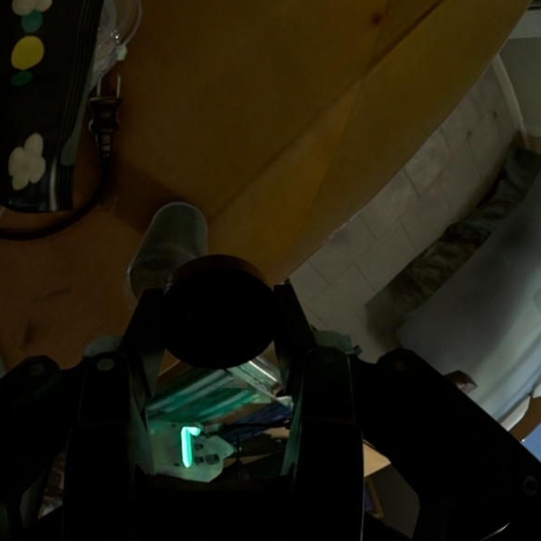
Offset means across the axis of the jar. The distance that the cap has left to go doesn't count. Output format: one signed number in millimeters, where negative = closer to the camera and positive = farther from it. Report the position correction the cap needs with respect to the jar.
12
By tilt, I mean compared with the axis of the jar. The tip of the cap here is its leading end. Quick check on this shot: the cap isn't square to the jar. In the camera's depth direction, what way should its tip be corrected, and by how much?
Toward the camera, 4°
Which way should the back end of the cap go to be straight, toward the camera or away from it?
Away from the camera, by 4°.
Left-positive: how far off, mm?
-23 mm
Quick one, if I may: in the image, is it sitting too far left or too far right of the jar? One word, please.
right
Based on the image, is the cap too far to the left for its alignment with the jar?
No
